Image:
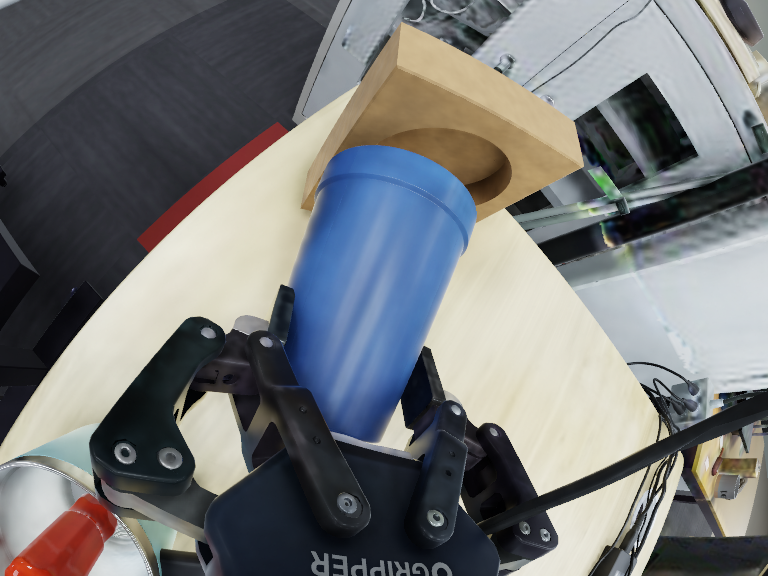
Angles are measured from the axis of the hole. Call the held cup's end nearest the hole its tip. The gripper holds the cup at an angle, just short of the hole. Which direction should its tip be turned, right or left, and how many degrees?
Left, 13 degrees

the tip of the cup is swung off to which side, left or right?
right

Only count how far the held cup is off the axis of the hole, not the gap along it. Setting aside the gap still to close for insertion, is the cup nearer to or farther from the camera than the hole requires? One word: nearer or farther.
nearer

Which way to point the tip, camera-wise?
Toward the camera.

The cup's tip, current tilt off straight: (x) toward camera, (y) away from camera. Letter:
y

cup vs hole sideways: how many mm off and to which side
20.6 mm, left

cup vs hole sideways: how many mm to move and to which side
20.6 mm, right
